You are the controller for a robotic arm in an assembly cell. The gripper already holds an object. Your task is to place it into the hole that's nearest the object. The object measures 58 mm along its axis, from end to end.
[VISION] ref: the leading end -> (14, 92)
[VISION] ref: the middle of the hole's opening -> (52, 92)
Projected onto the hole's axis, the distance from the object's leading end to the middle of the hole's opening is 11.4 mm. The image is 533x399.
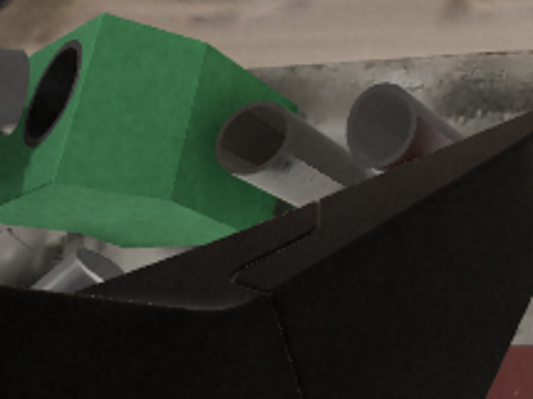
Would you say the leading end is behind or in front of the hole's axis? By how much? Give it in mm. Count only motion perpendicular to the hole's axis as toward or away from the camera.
Can't tell exactly from this view: probably between 8.0 mm in front and 4.0 mm behind. I'd look again from closer, or from another side.
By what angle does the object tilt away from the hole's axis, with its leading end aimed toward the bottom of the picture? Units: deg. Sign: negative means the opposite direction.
-11
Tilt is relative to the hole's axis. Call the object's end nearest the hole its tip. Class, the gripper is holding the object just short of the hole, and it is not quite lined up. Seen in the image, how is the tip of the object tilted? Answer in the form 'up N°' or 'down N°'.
up 11°
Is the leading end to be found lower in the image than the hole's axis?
yes
